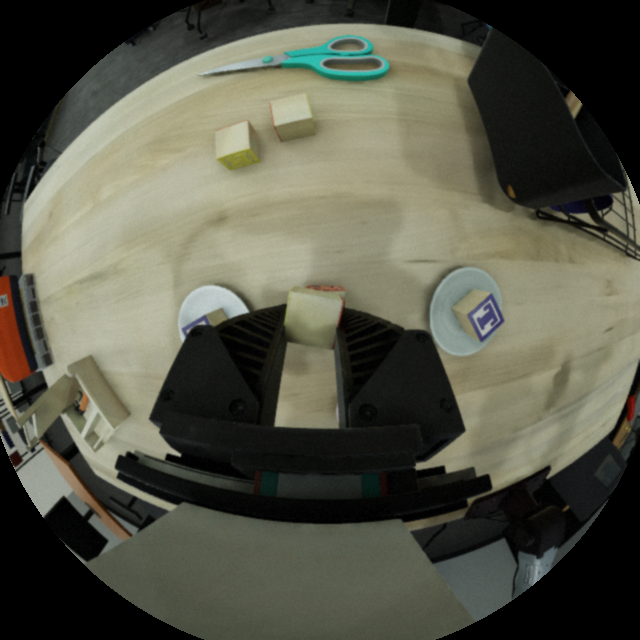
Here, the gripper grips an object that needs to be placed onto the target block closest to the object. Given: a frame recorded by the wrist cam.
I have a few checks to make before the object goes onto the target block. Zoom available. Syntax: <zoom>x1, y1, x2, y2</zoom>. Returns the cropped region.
<zoom>260, 250, 370, 360</zoom>
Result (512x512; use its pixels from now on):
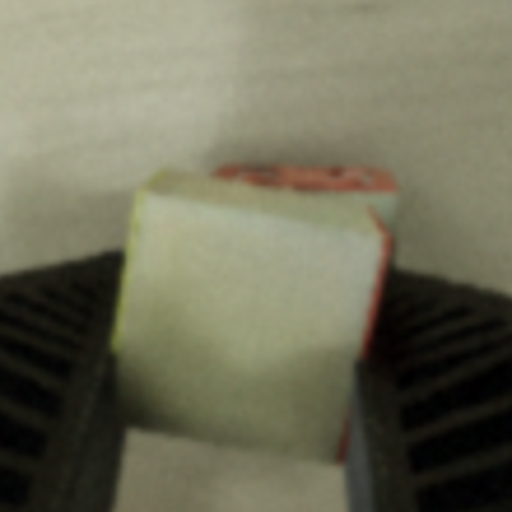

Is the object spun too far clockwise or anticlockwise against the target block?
clockwise

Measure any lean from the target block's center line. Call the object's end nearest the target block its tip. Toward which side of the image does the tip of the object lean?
Left

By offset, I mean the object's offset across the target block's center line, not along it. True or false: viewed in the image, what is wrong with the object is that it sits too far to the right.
False

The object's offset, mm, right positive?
-6.6 mm

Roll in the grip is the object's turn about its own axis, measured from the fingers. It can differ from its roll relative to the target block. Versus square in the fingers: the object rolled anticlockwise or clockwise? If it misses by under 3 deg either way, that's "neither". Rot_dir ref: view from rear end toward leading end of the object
Clockwise

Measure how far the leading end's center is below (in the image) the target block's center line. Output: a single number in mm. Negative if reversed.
-1.2

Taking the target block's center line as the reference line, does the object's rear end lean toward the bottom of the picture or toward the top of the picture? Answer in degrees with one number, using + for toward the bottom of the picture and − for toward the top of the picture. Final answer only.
0

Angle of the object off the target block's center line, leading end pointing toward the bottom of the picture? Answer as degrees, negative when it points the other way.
0
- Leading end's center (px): (249, 285)
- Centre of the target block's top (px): (297, 284)
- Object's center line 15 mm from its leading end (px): (246, 307)
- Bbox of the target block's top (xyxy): [200, 181, 398, 384]
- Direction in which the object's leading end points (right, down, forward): [0.00, -0.23, 0.97]

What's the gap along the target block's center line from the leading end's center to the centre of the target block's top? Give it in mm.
Hard to tell from nearly end-on: about 2 to 19 mm. A side view would help.
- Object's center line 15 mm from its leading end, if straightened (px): (240, 307)
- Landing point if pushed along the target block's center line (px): (254, 275)
